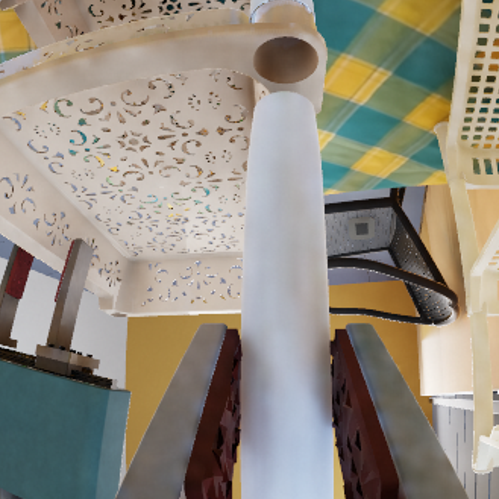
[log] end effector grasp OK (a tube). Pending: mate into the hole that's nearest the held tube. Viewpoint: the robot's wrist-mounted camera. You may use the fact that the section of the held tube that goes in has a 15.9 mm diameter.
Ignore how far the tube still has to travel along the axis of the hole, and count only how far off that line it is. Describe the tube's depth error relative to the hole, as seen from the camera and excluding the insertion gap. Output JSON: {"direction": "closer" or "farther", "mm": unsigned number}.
{"direction": "farther", "mm": 8.8}
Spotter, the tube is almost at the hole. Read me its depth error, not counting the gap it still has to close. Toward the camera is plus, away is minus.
-8.8 mm
